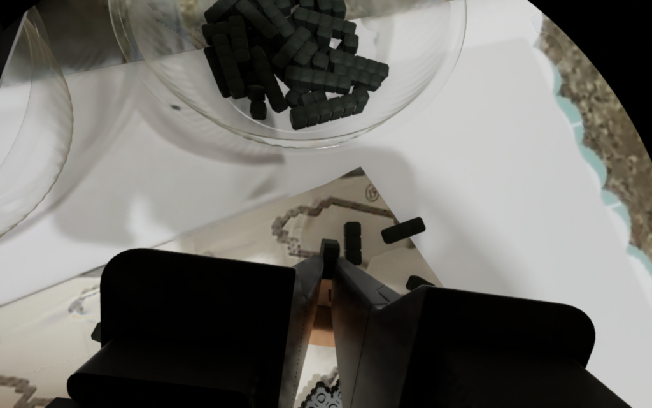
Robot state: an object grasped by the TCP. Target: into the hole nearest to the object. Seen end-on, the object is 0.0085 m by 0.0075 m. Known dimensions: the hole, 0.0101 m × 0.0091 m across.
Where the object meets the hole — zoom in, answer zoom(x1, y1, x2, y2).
zoom(280, 220, 390, 330)
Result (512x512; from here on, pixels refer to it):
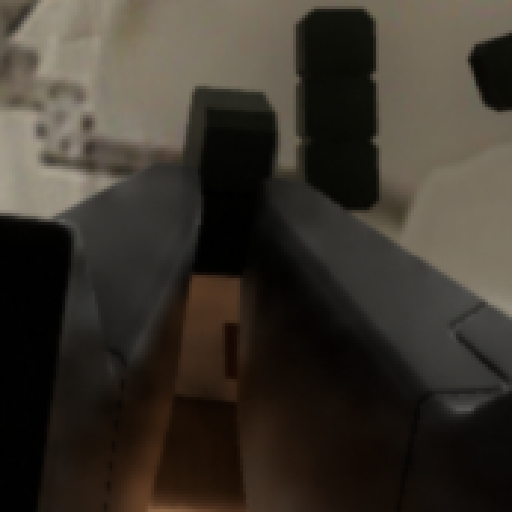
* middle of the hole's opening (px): (273, 355)
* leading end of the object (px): (214, 261)
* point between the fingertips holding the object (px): (210, 228)
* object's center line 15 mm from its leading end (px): (238, 108)
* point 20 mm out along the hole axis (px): (308, 151)
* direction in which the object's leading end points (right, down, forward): [-0.15, 0.97, 0.18]
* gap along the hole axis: 7.2 mm
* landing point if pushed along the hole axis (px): (202, 332)
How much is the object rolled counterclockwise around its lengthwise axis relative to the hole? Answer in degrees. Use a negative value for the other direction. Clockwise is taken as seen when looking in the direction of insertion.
+9
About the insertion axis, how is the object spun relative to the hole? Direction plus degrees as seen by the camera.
CCW 9°
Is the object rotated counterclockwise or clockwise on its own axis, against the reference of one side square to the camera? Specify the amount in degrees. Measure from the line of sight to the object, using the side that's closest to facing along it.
counterclockwise, 13°
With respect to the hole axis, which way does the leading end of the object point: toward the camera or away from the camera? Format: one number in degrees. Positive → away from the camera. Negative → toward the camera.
0
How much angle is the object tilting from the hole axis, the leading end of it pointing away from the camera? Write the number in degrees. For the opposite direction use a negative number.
0
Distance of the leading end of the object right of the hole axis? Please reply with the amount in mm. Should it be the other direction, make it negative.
-6.8
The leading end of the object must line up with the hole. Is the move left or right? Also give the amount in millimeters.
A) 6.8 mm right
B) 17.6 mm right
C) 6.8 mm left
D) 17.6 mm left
A
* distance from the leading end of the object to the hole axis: 7.0 mm
